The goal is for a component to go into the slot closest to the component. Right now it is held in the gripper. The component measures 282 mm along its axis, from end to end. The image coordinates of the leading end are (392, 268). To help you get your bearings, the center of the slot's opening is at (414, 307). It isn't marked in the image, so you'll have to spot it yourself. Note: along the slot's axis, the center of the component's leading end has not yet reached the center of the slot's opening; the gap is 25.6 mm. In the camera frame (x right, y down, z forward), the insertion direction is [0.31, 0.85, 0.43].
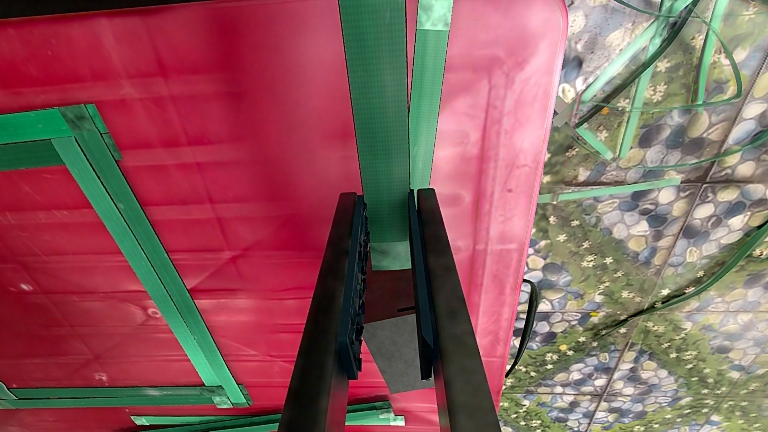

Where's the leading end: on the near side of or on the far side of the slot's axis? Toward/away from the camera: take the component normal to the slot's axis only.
Near side
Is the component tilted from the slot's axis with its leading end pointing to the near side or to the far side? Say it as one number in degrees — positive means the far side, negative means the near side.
10
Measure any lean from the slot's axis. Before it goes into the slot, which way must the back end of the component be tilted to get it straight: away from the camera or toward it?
The back end must be tilted 10° away from the camera.
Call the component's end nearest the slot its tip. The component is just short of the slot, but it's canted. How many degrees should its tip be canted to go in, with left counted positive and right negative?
-12°
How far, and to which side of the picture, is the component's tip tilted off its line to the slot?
12° to the left
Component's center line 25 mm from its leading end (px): (388, 216)
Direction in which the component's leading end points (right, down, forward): [0.07, 0.82, 0.57]
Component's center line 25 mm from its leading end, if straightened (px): (371, 214)
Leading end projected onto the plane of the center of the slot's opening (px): (410, 314)
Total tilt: 16°
